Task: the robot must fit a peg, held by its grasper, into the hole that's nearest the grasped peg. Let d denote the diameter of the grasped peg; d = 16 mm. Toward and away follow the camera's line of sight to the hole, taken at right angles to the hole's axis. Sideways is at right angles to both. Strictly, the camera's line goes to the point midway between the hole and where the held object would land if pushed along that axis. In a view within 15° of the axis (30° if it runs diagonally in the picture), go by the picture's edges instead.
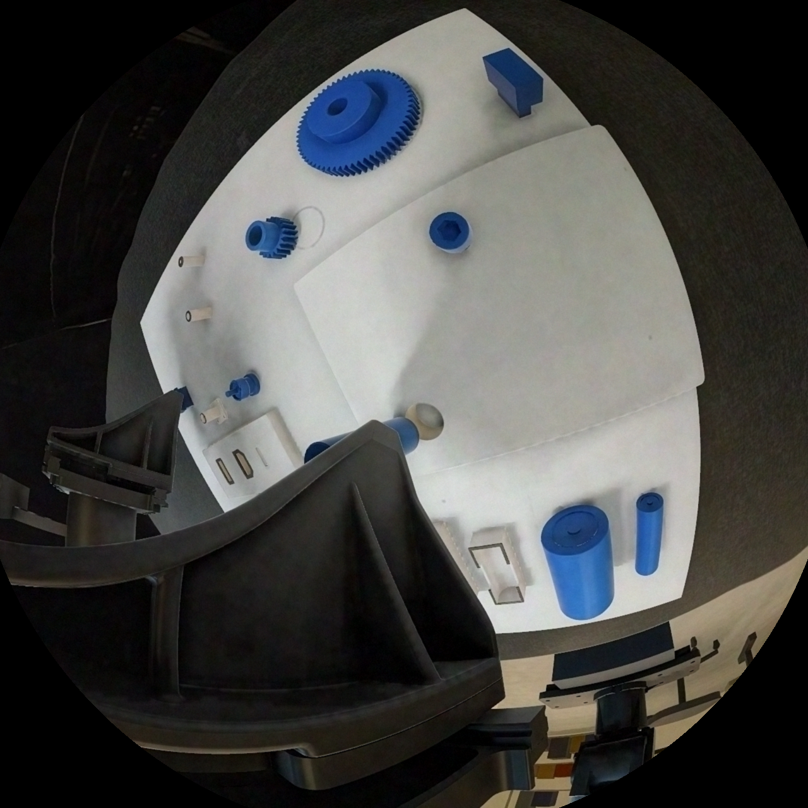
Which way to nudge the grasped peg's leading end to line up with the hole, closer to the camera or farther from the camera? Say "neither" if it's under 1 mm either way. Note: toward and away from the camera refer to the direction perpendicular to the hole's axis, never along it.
closer

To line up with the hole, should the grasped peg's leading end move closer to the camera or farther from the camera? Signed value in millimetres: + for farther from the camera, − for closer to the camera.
-10

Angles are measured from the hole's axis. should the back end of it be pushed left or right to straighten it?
right

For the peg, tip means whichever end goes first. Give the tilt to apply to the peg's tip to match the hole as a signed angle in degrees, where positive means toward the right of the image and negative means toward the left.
-12.7°

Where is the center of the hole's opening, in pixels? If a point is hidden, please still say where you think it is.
(424, 422)

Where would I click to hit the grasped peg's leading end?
(402, 435)

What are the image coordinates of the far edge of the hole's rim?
(412, 435)

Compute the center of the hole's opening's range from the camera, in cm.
12.4 cm

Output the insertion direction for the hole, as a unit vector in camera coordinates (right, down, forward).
[0.36, -0.33, 0.87]

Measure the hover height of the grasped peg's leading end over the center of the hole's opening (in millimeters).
4

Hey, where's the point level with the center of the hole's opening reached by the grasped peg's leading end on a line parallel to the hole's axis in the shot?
(405, 431)

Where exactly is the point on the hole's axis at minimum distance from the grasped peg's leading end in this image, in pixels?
(421, 425)
